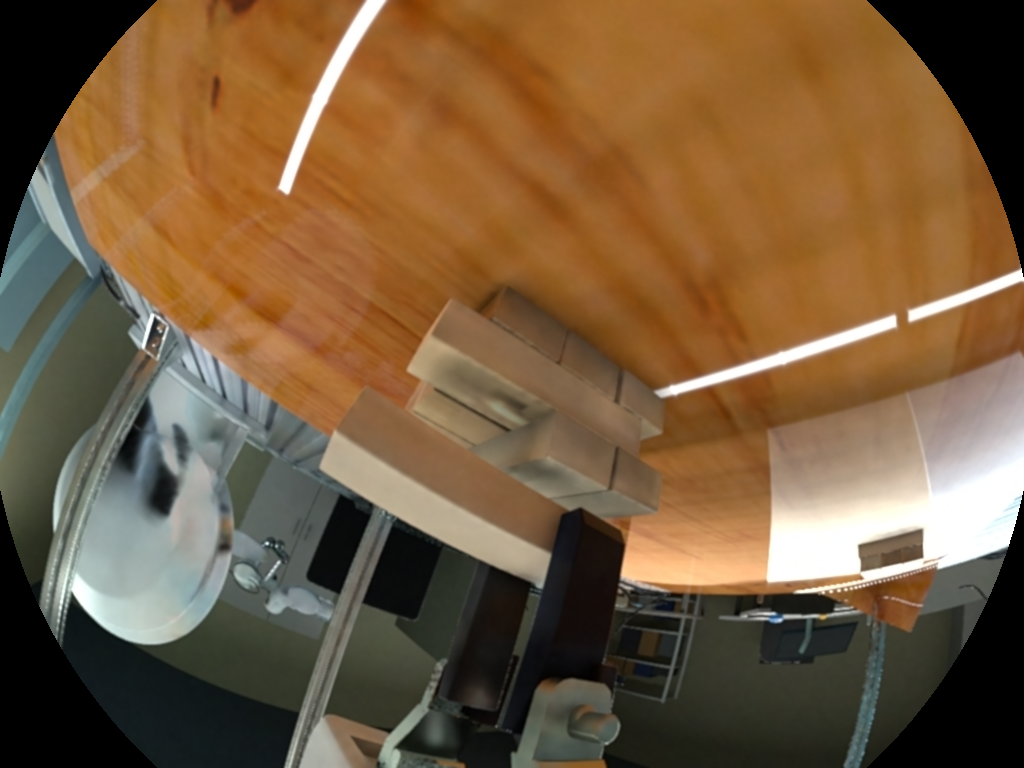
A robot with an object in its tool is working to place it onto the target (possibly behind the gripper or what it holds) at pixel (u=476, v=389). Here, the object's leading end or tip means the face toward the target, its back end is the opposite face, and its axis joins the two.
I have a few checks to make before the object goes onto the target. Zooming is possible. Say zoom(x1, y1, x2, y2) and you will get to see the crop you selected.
zoom(250, 240, 620, 610)
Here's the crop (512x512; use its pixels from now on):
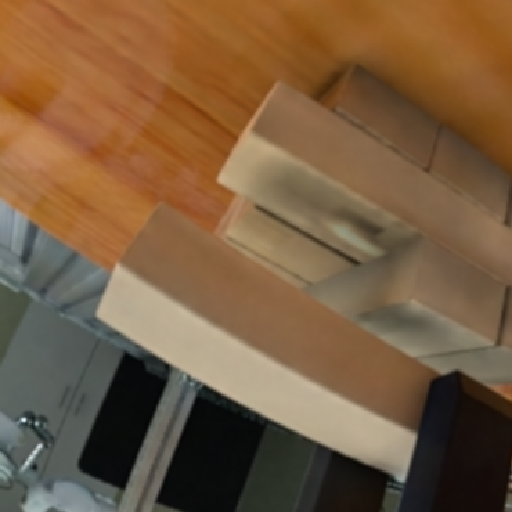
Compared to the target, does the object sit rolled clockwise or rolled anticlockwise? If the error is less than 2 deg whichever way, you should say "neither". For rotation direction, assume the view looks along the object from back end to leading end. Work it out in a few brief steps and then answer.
Across its leading end, its midline runs from [145, 231] to [451, 413]
Matched to the target, that would run from [144, 233] to [453, 412]
So it's rolled about 1° clockwise
Answer: neither
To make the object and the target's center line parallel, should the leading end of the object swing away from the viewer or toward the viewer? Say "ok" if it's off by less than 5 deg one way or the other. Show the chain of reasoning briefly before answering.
If it were straight, the object would be seen about 75° from end-on
It's seen about 60° from end-on
Its back end leans 75 - 60 = 15° toward the viewer, so its leading end points away from the viewer
Answer: toward
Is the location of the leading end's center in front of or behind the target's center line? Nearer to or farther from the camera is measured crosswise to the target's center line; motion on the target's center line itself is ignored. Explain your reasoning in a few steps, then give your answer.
Leading end at [312, 338], target at [313, 207]
Gap along the axis ≈ 24.9 mm
Pushed straight on, it lands at [350, 231]
Its miss has a component of 9.4 px away from the viewer
Scale that way ≈ 2.26 px/mm
Offset = 9.4 / 2.26 = 4.2 mm
Answer: behind
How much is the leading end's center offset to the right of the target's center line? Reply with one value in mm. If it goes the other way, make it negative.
+9.1
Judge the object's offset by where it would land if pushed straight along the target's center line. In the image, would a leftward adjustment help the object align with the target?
Yes
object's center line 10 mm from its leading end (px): [297, 382]
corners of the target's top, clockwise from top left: [248, 129], [423, 234], [362, 264], [213, 181]
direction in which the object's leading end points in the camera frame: [0.22, -0.65, 0.73]
